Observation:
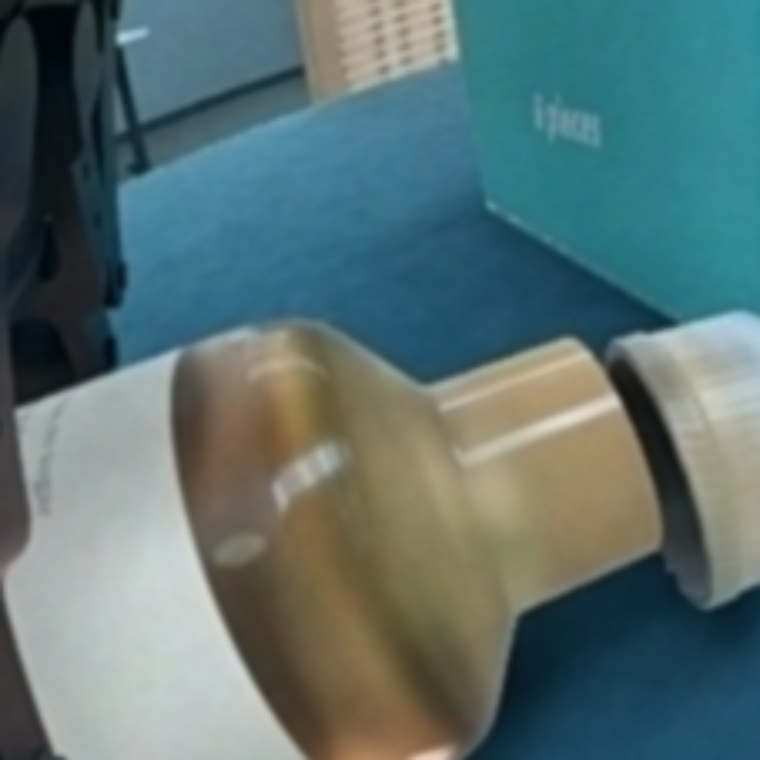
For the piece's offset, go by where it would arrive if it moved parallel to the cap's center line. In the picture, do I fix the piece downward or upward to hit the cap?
Fix it downward in the picture.
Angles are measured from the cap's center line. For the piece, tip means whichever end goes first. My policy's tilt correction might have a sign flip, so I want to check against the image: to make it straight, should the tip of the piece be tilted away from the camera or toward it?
The tip should be tilted toward the camera.
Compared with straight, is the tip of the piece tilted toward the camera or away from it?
The tip is tilted 4° away from the camera.
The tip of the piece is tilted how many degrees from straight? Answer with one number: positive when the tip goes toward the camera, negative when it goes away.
-4°
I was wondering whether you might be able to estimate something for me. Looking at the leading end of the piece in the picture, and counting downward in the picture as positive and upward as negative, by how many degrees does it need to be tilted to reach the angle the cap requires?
+4°
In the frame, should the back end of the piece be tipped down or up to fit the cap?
up
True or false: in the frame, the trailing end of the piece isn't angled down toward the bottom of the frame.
False
